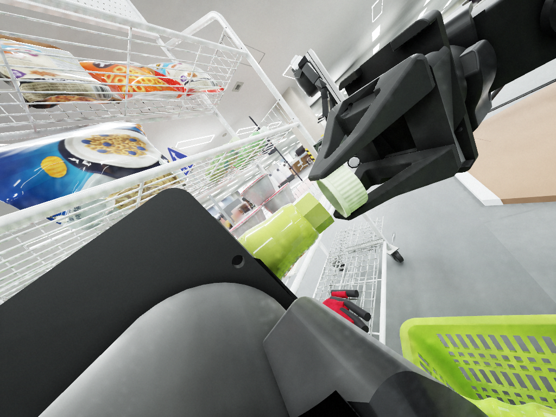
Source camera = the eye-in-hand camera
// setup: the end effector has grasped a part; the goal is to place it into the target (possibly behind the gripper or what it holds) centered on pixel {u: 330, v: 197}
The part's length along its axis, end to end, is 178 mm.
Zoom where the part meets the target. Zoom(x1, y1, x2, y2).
zoom(240, 160, 370, 290)
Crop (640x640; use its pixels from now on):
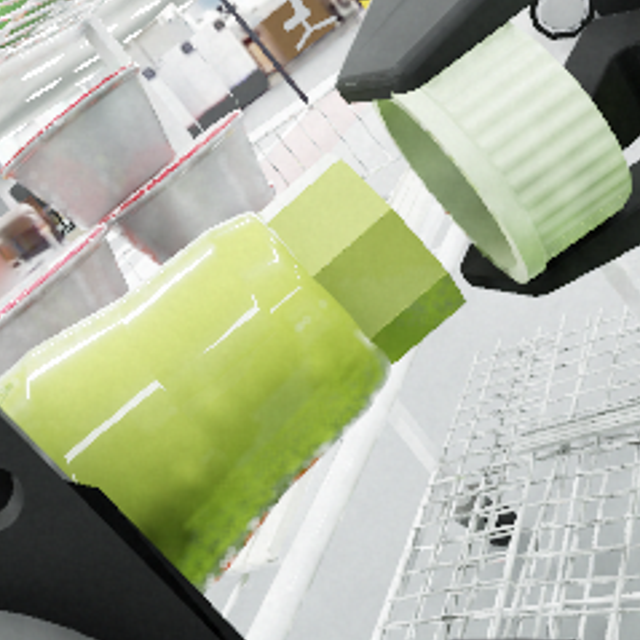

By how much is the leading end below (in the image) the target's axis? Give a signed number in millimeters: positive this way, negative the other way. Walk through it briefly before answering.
Leading end at (395, 224), target at (445, 183)
Gap along the axis ≈ 8.2 mm
Pushed straight in, it lands at (446, 186)
Its miss has a component of 3.2 px down in the image
Scale that way ≈ 7.73 px/mm
Offset = 3.2 / 7.73 = 0.4 mm
Final answer: 0.4

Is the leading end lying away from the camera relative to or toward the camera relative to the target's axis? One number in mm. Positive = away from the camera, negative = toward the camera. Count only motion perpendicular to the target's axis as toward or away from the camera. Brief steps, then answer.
Leading end at (395, 224), target at (445, 183)
Gap along the axis ≈ 8.2 mm
Pushed straight in, it lands at (446, 186)
Its miss has a component of 1.5 px away from the camera
Scale that way ≈ 1.26 px/mm
Offset = 1.5 / 1.26 = 1.2 mm
Final answer: 1.2

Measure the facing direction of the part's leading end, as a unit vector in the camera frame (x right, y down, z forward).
[0.74, -0.67, -0.10]

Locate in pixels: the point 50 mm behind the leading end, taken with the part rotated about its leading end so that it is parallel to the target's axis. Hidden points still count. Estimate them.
(101, 444)

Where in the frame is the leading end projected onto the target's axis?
(393, 221)
